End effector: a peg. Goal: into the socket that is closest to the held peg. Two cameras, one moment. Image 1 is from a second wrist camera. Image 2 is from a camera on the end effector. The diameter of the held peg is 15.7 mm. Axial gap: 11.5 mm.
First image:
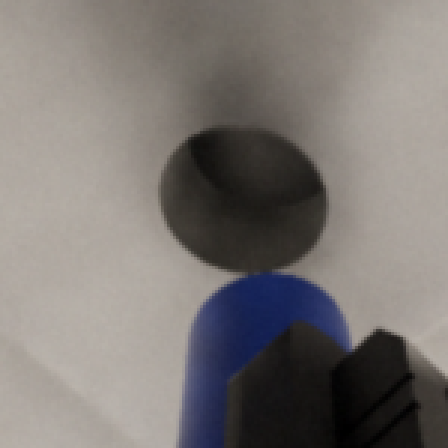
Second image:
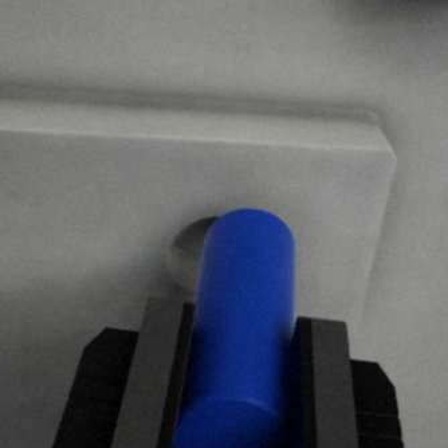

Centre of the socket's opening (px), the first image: (242, 201)

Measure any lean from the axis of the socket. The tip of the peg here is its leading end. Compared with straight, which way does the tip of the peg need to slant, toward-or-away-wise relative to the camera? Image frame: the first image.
Toward the camera

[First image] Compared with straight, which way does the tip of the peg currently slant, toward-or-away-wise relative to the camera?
Away from the camera
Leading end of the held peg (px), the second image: (249, 246)
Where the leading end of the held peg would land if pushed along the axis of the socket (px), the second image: (239, 212)

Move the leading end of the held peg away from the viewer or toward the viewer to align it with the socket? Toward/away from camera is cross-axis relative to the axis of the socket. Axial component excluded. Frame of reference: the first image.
Toward

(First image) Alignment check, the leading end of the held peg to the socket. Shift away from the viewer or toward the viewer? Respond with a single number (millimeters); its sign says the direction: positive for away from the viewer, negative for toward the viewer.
-7.6
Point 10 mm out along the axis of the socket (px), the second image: (221, 287)
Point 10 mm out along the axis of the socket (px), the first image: (224, 252)
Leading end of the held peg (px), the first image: (270, 345)
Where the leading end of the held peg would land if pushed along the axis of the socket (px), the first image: (287, 282)
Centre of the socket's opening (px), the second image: (213, 256)

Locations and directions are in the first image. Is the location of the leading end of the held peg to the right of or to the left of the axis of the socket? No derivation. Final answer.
Right

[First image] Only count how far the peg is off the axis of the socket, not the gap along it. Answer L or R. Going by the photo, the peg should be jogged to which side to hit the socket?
L

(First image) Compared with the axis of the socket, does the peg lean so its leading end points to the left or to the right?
Left

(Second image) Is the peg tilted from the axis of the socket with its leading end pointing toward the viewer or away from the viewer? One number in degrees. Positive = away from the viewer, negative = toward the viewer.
5

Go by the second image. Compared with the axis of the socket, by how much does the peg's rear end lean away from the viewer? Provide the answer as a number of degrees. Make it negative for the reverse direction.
-5
